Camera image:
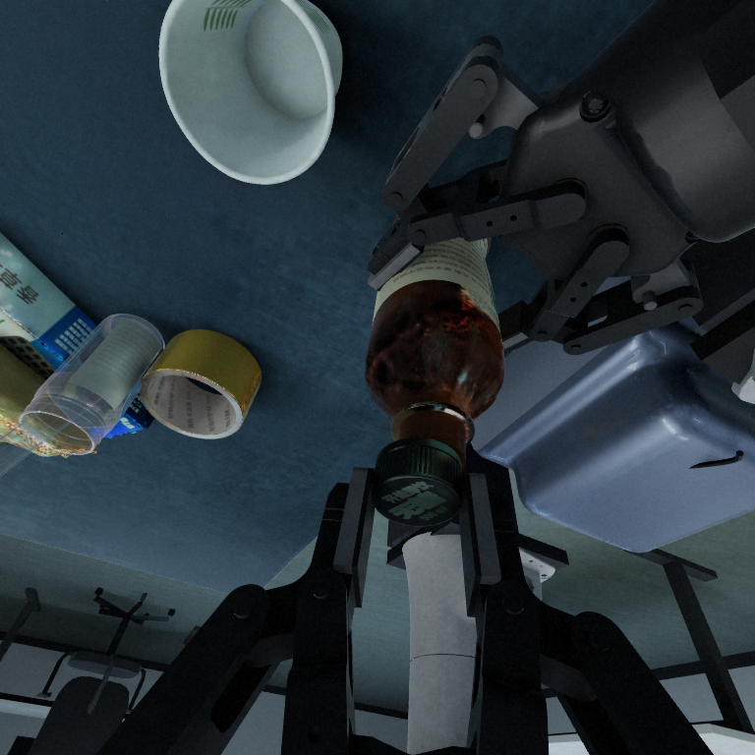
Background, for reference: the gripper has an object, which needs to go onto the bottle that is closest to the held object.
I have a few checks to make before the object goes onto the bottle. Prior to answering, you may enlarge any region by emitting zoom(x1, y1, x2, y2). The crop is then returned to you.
zoom(330, 390, 480, 540)
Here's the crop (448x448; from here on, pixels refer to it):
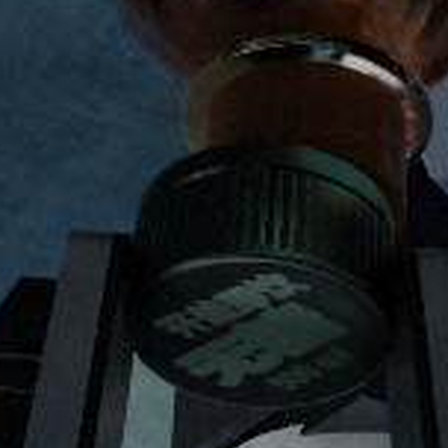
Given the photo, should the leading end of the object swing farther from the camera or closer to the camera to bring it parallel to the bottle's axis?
closer
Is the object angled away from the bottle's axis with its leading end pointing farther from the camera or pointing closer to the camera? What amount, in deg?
farther, 4.0°
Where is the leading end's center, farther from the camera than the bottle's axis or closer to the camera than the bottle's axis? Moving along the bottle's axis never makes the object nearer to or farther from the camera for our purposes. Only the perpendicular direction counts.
closer
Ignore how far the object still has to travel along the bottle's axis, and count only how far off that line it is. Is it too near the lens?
Yes
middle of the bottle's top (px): [302, 214]
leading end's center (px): [263, 226]
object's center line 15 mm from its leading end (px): [261, 334]
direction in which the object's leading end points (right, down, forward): [0.09, -0.64, 0.76]
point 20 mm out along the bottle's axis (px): [303, 365]
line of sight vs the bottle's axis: 55.1°
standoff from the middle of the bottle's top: 3.2 mm
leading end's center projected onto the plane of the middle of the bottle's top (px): [264, 203]
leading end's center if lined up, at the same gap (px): [302, 237]
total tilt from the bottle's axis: 4.0°
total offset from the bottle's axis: 5.1 mm
